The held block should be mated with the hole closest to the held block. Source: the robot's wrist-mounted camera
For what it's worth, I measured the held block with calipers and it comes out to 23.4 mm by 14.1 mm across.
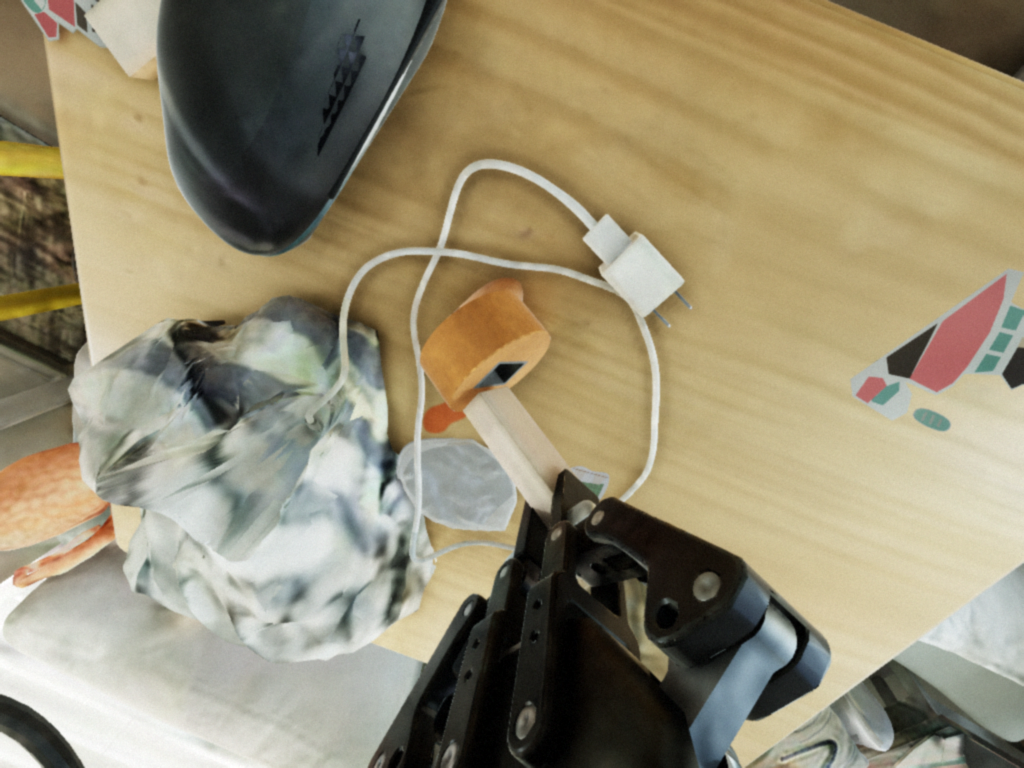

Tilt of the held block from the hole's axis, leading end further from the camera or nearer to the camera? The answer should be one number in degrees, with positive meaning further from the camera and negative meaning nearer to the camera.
0
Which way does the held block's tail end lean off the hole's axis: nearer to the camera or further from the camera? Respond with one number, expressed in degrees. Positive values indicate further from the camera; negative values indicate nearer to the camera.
0
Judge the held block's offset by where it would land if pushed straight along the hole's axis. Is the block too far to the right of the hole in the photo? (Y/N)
N
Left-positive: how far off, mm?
13 mm
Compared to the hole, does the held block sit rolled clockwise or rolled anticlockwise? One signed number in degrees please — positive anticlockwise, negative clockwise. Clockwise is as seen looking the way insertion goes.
+6
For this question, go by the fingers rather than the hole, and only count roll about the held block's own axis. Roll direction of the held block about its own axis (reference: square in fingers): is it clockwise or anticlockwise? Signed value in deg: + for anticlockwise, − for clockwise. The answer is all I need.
+8
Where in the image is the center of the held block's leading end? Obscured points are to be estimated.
[485, 397]
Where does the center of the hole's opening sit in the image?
[502, 374]
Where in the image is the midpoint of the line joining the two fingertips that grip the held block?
[561, 498]
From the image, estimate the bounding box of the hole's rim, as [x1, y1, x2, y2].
[477, 363, 524, 386]
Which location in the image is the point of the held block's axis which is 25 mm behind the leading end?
[516, 439]
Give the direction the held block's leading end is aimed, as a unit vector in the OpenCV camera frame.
[-0.59, -0.76, 0.27]
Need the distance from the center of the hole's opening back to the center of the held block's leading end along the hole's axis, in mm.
5
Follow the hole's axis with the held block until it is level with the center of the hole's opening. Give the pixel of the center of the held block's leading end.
[479, 390]
